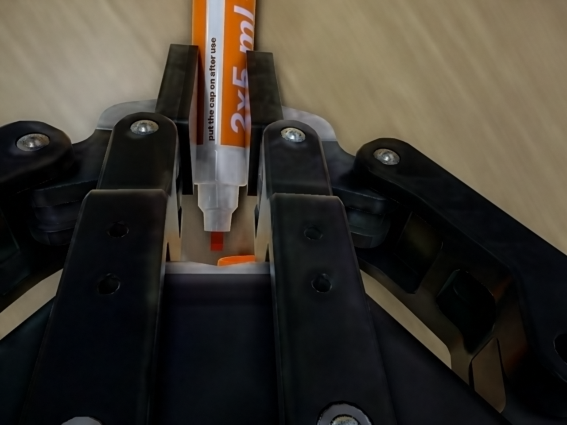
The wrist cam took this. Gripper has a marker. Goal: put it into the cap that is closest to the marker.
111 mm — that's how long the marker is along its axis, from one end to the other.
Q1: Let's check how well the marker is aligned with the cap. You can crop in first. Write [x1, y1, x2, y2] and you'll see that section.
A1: [120, 120, 290, 290]
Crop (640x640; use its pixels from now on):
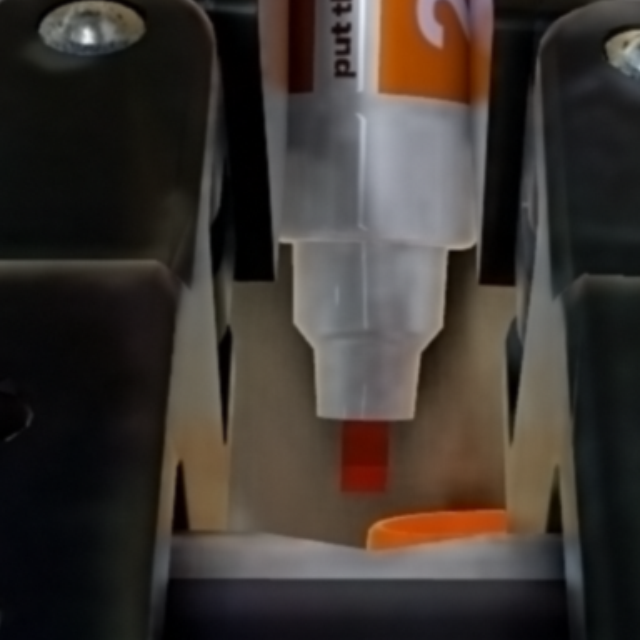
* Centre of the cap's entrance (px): (467, 522)
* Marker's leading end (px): (363, 494)
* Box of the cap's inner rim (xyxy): [383, 512, 551, 534]
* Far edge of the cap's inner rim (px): (464, 512)
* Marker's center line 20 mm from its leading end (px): (371, 232)
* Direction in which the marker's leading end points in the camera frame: [-0.04, 1.00, 0.02]
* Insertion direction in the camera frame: [0.02, 1.00, 0.02]
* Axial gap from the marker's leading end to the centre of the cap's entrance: 2.3 mm
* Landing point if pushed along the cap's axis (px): (363, 523)
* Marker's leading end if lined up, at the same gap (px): (466, 492)
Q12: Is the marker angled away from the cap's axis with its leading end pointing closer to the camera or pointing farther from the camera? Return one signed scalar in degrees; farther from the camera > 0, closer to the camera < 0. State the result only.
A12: 0
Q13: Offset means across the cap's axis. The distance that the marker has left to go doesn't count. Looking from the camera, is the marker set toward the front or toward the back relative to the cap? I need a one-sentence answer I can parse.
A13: It is set toward the back.
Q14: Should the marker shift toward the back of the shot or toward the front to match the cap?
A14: Toward the front
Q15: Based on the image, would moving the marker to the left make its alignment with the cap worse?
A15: Yes
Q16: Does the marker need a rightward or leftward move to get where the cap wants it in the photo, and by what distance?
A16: Rightward, 7.9 mm
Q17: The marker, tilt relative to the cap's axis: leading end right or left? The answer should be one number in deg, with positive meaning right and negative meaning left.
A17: -3
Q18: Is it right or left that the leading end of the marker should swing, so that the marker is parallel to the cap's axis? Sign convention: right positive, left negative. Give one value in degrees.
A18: 3
